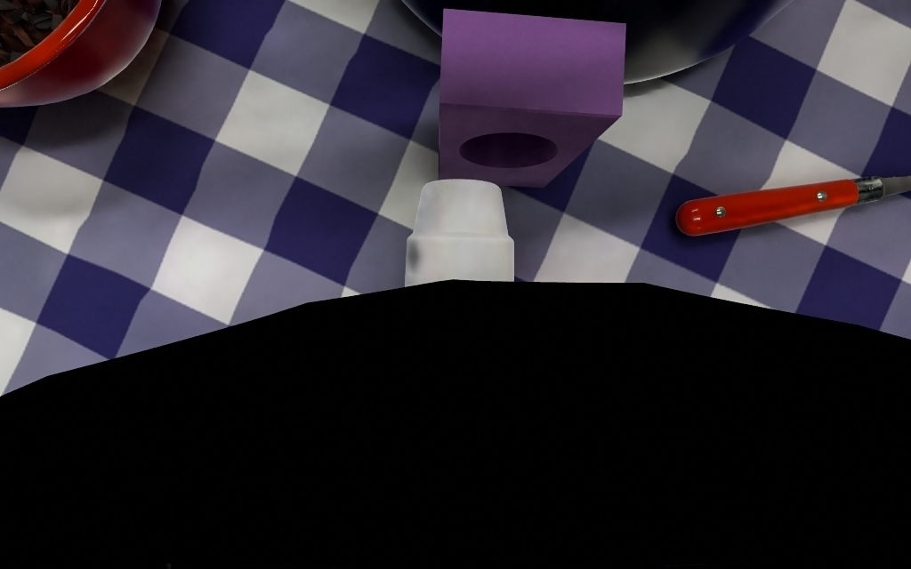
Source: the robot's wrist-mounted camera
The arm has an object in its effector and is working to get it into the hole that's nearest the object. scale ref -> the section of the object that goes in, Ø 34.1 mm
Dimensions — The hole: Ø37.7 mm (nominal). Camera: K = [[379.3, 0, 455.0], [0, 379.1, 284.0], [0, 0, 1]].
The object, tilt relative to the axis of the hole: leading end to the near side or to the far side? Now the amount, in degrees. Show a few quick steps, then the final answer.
If it were straight, the object would be seen about 75° from end-on
It's seen about 80° from end-on
Its tail end leans 80 - 75 = 5° to the far side, so its leading end points to the near side
Answer: 5 degrees to the near side
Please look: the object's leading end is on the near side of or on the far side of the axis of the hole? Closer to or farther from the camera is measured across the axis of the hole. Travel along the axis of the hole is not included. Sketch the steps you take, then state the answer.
Leading end at x=461, y=184, hole at x=507, y=152
Gap along the axis ≈ 14.8 mm
Pushed straight in, it lands at x=463, y=144
Its miss has a component of 7.3 px to the near side
Scale that way ≈ 0.97 px/mm
Offset = 7.3 / 0.97 = 7.5 mm
Answer: Near side
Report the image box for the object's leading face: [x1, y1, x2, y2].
[423, 177, 499, 190]
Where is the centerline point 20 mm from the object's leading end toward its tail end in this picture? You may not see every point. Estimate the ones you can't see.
x=460, y=239
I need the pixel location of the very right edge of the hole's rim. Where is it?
x=557, y=153
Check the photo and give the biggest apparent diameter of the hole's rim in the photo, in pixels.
100
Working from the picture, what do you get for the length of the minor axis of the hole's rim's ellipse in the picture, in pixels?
35
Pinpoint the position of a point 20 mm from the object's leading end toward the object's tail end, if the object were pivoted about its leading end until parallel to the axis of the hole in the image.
x=459, y=238
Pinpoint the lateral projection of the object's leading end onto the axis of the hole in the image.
x=506, y=191
